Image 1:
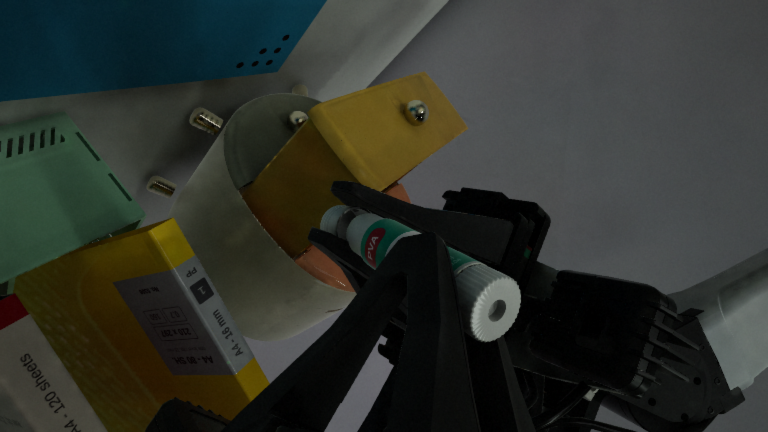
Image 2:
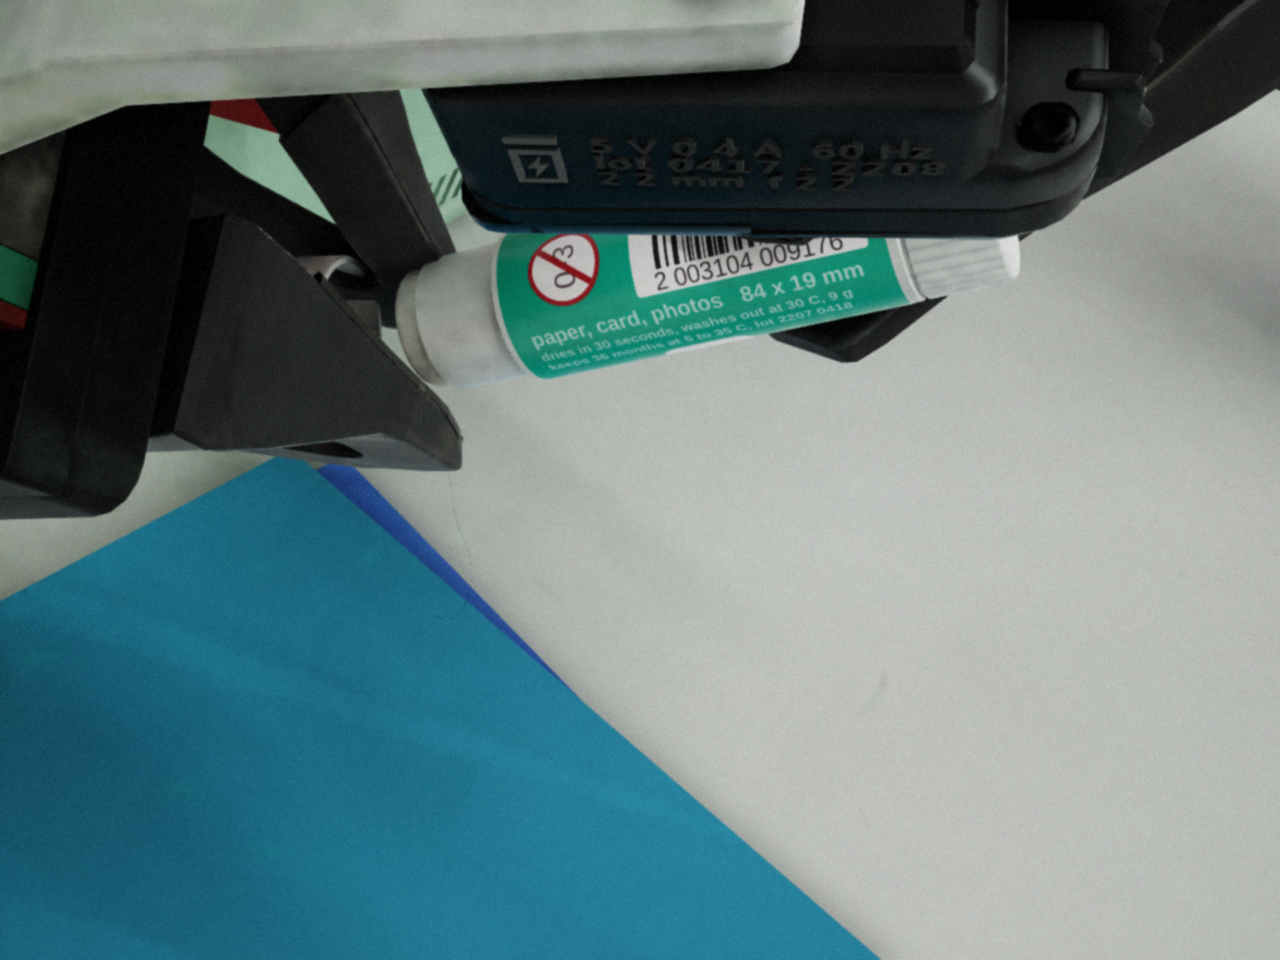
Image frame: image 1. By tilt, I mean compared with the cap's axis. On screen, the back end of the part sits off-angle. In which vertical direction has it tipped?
Down
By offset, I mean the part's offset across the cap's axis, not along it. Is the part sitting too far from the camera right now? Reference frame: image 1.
No
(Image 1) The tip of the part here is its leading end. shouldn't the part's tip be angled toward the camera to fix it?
no
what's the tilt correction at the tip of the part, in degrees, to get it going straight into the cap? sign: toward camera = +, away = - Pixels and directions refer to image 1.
-7°
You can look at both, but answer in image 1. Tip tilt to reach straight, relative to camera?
7° away from the camera.
